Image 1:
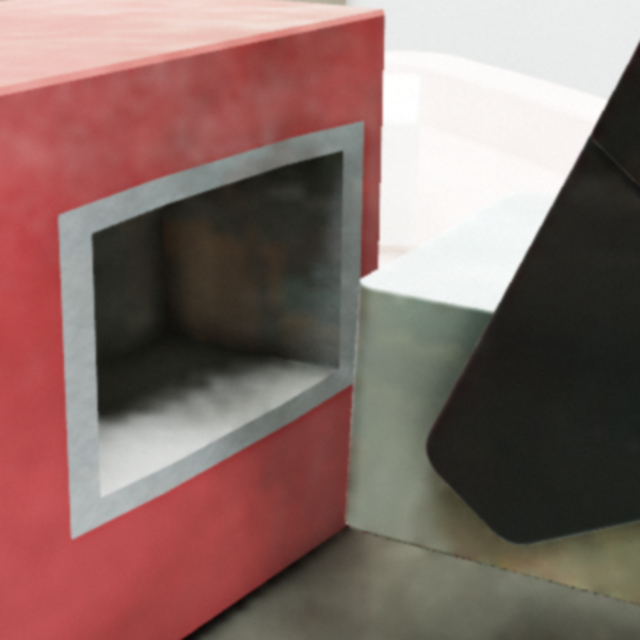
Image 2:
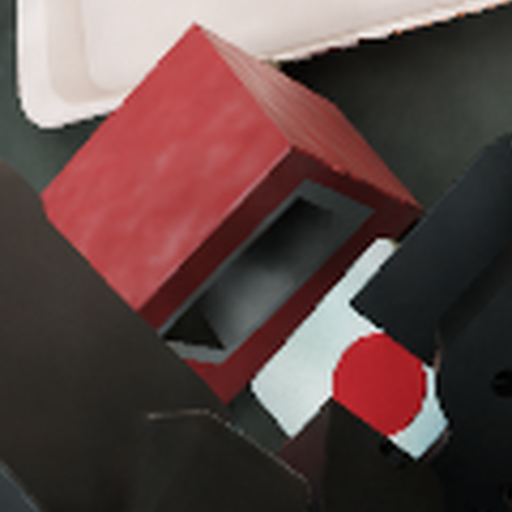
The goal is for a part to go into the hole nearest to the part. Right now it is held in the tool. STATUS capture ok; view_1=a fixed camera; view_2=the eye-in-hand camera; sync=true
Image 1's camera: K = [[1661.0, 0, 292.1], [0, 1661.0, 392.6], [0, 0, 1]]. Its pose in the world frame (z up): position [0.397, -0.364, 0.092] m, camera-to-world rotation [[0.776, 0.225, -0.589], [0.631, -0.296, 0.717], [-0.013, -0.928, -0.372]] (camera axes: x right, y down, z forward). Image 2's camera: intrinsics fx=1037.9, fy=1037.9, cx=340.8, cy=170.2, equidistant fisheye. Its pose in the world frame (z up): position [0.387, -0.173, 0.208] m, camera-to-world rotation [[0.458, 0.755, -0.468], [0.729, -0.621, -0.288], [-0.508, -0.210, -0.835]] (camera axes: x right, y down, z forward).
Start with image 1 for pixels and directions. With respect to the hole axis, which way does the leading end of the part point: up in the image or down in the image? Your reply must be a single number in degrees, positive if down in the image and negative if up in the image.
-1
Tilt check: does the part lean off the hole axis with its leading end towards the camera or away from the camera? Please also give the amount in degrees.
5 degrees towards
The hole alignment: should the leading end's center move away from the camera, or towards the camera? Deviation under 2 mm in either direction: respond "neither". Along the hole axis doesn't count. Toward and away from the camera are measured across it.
Towards
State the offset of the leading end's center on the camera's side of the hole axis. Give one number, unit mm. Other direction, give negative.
-8.4
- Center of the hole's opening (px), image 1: (231, 310)
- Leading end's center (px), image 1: (434, 343)
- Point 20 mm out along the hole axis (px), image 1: (424, 348)
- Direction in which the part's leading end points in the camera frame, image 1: [-0.89, -0.20, 0.41]
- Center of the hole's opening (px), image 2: (259, 279)
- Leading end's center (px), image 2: (340, 317)
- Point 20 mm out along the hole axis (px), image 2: (313, 356)
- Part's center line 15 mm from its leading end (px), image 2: (391, 372)
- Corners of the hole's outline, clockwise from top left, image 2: (296, 196), (357, 222), (227, 351), (157, 339)
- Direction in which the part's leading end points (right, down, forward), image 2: [-0.62, -0.62, 0.48]
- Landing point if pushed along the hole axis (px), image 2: (293, 253)
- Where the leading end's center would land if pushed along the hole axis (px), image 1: (278, 313)
